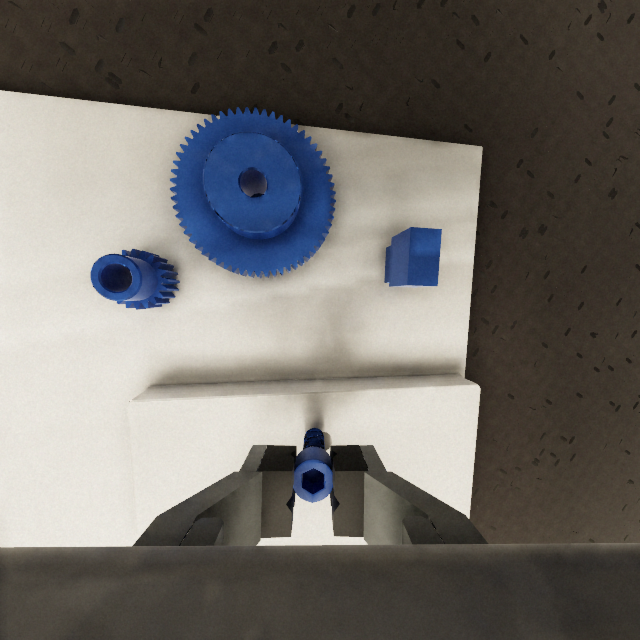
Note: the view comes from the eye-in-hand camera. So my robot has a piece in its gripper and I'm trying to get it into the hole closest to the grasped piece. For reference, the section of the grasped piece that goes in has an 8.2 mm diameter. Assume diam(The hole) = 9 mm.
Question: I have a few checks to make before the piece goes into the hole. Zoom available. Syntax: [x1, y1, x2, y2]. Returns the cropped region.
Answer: [250, 420, 370, 540]
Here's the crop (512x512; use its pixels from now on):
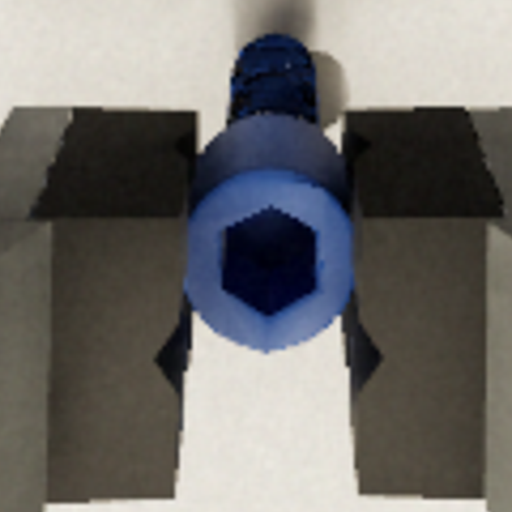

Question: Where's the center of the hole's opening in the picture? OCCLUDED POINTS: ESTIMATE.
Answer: (306, 94)

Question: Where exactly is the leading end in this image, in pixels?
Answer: (273, 73)

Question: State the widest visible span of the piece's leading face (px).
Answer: 86

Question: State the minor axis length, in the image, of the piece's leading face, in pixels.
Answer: 83

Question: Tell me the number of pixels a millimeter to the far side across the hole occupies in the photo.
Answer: 9.2

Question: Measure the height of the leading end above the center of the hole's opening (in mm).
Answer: 2.1

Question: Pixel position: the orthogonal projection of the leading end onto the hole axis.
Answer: (309, 106)

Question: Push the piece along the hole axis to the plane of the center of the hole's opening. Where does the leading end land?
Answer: (271, 61)

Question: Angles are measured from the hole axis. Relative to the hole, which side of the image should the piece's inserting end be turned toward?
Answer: Left

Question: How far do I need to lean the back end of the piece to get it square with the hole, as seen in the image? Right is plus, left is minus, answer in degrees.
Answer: 6°

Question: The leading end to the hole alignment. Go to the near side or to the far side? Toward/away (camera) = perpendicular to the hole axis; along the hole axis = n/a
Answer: far side

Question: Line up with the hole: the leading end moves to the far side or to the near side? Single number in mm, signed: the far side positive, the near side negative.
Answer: 4.5

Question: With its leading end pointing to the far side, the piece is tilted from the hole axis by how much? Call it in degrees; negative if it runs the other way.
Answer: 9

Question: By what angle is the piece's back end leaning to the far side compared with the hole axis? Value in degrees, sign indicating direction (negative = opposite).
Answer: -9
